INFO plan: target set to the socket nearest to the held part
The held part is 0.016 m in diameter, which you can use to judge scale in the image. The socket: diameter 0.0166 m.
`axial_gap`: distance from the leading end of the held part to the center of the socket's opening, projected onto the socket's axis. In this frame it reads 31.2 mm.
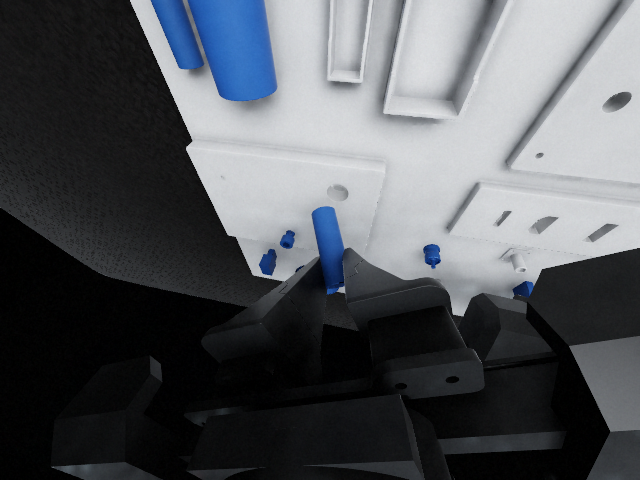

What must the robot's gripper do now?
Tilt the held part's back end 25° left and 14° closer to the camera, pivoting on its leading end. Move the held part 6 mm right and 8 mm farther from the camera. Then push it straight in.
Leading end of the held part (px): (323, 212)
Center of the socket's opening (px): (337, 193)
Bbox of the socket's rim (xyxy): [326, 184, 348, 201]
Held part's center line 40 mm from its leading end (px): (336, 270)
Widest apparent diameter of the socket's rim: 22 px
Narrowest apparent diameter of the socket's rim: 17 px
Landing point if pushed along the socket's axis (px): (331, 183)
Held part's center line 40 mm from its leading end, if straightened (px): (308, 261)
